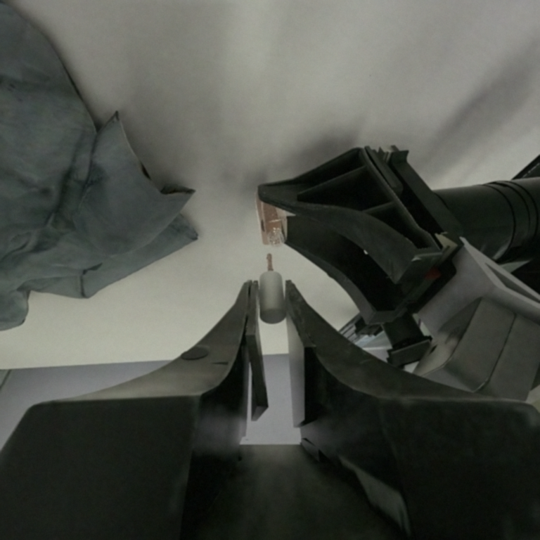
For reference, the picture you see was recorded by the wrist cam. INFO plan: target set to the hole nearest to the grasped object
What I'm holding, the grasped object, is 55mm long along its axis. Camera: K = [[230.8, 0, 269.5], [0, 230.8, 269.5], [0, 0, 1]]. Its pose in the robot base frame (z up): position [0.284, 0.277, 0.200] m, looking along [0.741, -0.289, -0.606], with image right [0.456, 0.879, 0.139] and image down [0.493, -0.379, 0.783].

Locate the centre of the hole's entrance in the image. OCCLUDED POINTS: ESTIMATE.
[276, 243]

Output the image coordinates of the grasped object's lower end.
[269, 254]

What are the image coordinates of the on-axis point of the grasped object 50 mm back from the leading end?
[272, 311]

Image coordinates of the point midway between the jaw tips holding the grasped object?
[271, 268]

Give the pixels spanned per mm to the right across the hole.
1.4

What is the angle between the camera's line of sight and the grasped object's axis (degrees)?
39°

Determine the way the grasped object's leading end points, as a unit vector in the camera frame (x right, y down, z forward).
[-0.04, -0.68, 0.74]

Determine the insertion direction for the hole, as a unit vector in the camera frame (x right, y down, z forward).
[-0.14, -0.78, 0.61]

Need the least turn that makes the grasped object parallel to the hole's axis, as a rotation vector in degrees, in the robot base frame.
[-1, 11, 0]

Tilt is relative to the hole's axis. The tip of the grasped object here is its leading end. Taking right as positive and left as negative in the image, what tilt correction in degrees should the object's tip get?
-4°

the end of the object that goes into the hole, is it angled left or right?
right

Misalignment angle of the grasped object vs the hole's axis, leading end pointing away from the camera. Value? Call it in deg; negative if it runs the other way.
11

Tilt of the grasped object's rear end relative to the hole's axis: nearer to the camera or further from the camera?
Nearer

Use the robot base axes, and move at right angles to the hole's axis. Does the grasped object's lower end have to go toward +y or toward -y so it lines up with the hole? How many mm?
+y, 8 mm

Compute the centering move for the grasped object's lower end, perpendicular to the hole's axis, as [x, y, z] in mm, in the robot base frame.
[-0.9, 7.7, 0.0]

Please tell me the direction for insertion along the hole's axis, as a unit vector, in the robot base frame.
[0.00, 0.00, -1.00]

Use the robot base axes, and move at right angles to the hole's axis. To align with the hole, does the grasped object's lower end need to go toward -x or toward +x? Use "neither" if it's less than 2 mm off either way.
neither

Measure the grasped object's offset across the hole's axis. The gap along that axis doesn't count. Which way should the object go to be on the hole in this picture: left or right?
right

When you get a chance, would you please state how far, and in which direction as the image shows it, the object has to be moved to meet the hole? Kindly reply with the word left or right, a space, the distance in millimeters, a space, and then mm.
right 7 mm

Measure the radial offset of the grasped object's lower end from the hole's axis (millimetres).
8 mm
